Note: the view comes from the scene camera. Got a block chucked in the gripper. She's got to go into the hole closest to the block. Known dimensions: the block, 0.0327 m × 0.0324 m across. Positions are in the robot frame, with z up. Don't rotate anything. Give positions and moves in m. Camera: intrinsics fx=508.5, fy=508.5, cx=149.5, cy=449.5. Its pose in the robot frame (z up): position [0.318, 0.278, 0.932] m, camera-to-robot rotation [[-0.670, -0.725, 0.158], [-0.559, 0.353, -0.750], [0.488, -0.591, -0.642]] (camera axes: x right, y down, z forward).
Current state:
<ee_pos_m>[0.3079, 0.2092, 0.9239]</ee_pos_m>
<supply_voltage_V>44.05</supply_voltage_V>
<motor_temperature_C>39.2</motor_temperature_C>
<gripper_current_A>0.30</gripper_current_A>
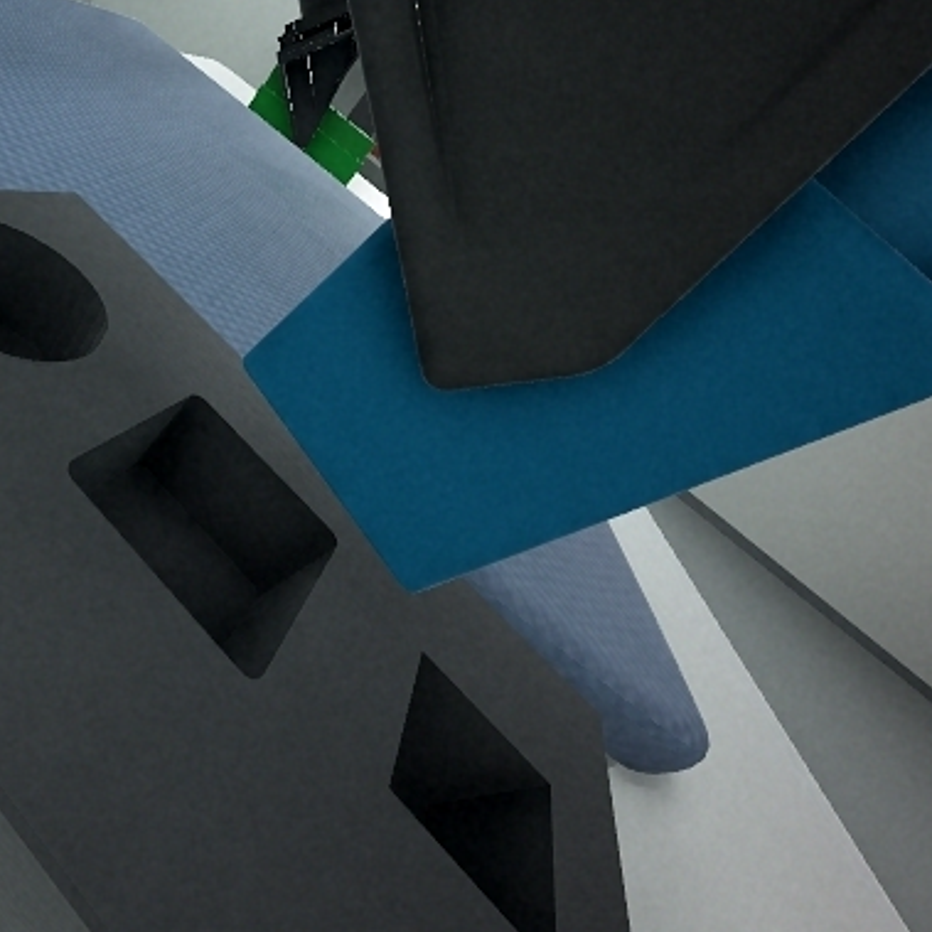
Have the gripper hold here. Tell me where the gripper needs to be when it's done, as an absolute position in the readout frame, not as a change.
[0.3079, 0.2092, 0.9239]

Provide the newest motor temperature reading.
39.2 C
